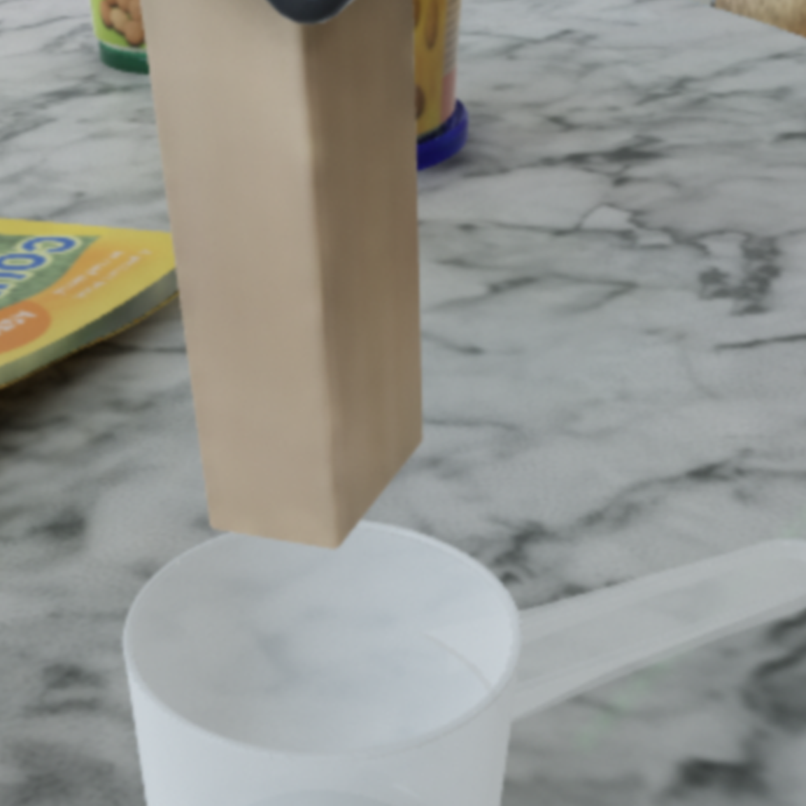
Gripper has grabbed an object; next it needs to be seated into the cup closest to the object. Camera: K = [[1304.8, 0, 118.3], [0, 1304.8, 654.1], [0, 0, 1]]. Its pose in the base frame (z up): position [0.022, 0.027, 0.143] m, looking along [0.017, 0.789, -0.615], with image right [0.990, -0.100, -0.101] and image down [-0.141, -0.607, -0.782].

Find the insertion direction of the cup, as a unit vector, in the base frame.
[0.00, 0.00, -1.00]
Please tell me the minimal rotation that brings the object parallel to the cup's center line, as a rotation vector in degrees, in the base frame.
[3, 3, 0]
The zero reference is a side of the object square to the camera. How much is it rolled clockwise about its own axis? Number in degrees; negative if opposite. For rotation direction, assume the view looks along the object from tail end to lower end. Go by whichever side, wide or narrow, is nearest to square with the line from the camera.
26
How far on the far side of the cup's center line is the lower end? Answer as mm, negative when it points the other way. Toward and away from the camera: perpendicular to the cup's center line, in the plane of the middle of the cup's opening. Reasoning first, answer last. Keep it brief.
Lower end at (319, 485), cup at (318, 623)
Gap along the axis ≈ 18.0 mm
Pushed straight in, it lands at (320, 614)
Its miss has a component of 9.2 px farther from the camera
Scale that way ≈ 5.0 px/mm
Offset = 9.2 / 5.0 = 1.8 mm
Answer: 1.8
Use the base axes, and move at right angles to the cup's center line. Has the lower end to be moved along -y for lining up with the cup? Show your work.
Move right ≈ -0.3 mm, along [0.98, -0.21, 0.00]
Move farther from the camera ≈ -1.8 mm, along [0.21, 0.98, 0.00]
y: -0.3 × -0.21 + -1.8 × 0.98 = -1.7 mm
Answer: Yes
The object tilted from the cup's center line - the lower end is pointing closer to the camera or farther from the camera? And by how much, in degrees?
Closer, 2 degrees
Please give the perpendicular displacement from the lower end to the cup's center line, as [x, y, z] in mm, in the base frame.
[-0.7, -1.7, 0.0]
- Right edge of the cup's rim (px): (512, 621)
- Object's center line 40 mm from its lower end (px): (291, 115)
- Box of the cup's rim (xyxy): [132, 522, 512, 749]
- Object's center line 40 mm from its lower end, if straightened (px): (317, 117)
